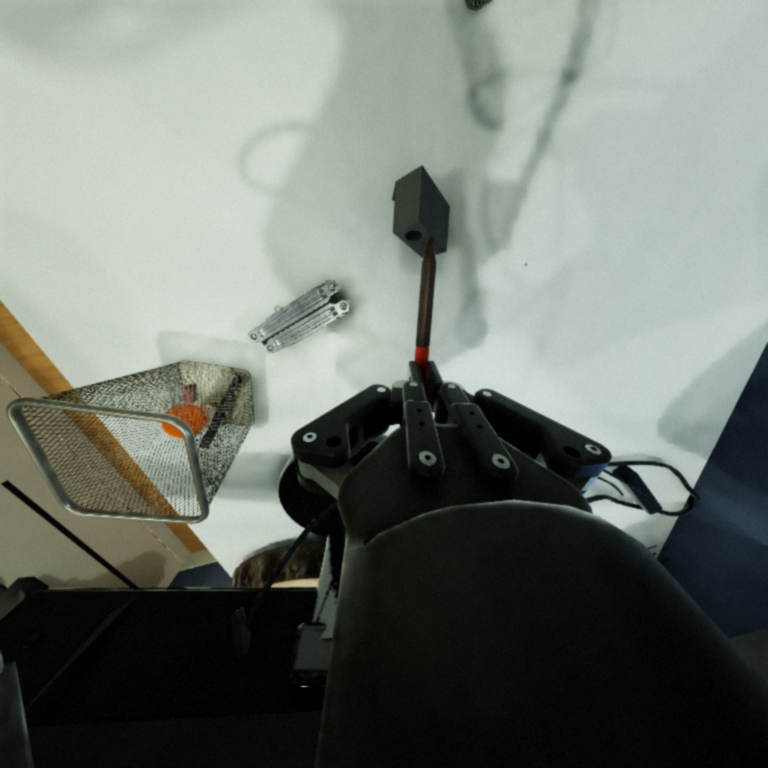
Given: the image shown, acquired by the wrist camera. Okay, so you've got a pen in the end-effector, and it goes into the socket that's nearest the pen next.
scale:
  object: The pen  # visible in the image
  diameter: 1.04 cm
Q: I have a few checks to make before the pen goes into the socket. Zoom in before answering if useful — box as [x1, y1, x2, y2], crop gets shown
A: [380, 210, 480, 310]
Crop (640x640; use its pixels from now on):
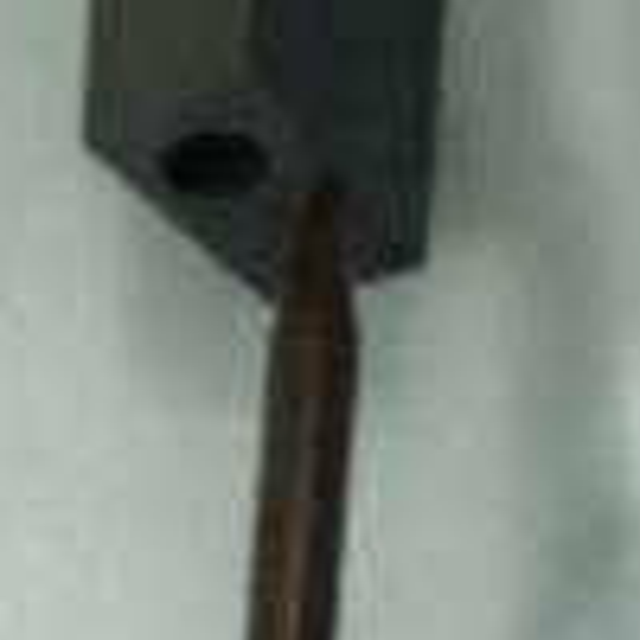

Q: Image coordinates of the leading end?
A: (327, 171)

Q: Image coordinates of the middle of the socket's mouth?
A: (214, 166)

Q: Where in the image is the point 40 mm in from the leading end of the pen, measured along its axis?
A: (296, 564)

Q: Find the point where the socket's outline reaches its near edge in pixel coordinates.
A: (214, 131)

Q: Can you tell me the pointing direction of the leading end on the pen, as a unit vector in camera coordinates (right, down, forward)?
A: [0.05, -0.98, -0.18]

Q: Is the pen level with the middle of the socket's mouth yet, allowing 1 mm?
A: Yes

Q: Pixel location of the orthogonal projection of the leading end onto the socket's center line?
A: (214, 173)

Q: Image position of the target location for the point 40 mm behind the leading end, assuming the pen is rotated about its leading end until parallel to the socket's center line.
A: (300, 552)

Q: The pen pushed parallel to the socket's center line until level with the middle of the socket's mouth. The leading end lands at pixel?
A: (327, 163)

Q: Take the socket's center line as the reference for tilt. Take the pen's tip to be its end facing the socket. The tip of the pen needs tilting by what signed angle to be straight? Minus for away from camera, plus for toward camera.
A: -7°

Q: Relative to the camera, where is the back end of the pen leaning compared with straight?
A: Away from the camera
